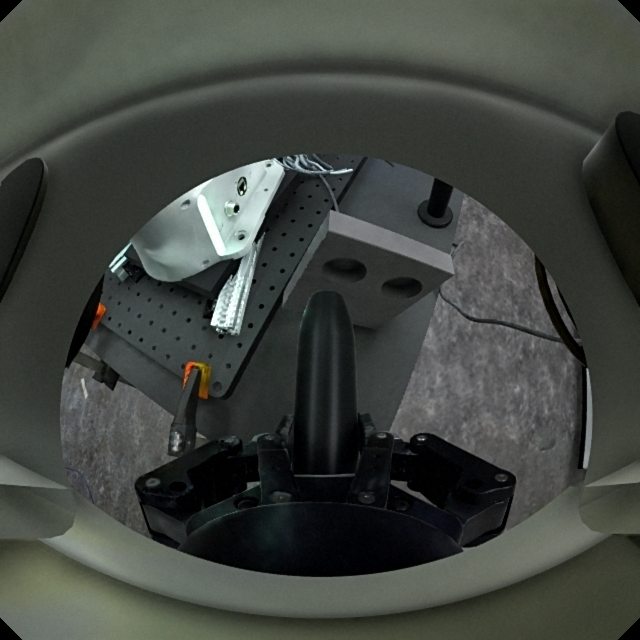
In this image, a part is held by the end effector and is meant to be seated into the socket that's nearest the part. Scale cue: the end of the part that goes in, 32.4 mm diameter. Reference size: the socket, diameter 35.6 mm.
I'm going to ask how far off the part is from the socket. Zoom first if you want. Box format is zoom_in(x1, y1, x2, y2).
zoom_in(220, 210, 480, 470)
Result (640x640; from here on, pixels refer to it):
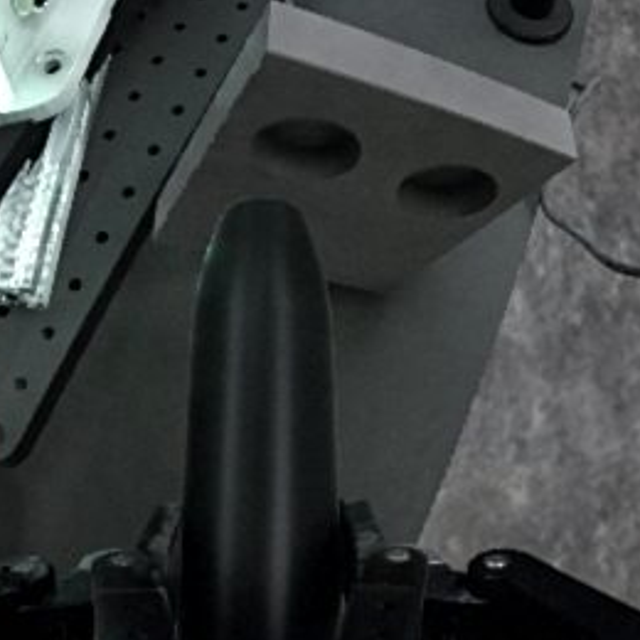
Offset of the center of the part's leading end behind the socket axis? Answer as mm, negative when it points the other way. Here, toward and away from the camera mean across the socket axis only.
-0.6
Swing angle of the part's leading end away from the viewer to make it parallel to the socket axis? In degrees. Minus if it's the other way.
-4
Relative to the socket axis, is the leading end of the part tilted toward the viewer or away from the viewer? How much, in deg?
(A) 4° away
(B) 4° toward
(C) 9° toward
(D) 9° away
A
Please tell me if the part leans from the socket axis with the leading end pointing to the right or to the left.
Left
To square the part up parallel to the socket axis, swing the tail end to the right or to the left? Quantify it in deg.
Left, 3°
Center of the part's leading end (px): (262, 218)
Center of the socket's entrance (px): (305, 151)
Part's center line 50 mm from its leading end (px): (261, 376)
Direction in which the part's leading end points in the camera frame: [0.01, -0.87, 0.49]
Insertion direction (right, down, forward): [0.07, -0.90, 0.42]
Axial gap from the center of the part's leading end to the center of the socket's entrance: 25.3 mm
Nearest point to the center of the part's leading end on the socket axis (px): (302, 221)
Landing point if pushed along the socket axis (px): (267, 148)
